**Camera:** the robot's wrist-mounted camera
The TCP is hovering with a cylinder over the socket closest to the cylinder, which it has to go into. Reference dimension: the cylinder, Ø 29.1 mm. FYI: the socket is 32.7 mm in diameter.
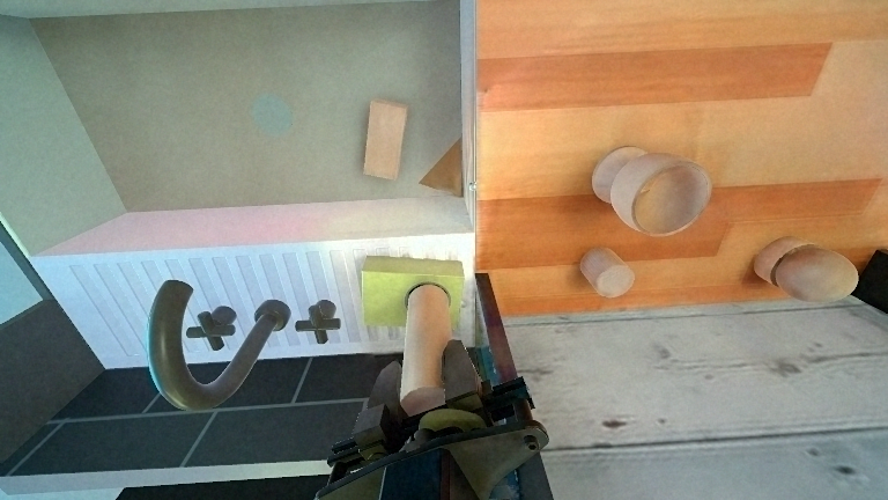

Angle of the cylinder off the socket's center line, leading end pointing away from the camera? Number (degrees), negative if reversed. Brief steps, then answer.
If it were straight, the cylinder would be seen about 36° from end-on
It's seen about 35° from end-on
Its rear end leans 36 - 35 = 1° closer to the camera, so its leading end points farther from the camera
So: 1

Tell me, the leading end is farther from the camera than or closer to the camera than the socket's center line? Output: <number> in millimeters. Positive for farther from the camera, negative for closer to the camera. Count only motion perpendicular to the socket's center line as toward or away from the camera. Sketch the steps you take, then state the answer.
Leading end at (428, 301), socket at (427, 301)
Gap along the axis ≈ 9.6 mm
Pushed straight in, it lands at (428, 294)
Its miss has a component of 7.1 px closer to the camera
Scale that way ≈ 1.08 px/mm
Offset = 7.1 / 1.08 = 6.6 mm
So: -6.6
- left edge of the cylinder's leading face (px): (408, 301)
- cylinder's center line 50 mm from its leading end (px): (428, 350)
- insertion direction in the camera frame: [-0.04, -0.46, 0.89]
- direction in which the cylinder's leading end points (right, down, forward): [-0.05, -0.45, 0.89]
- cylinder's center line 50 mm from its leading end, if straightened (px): (428, 351)
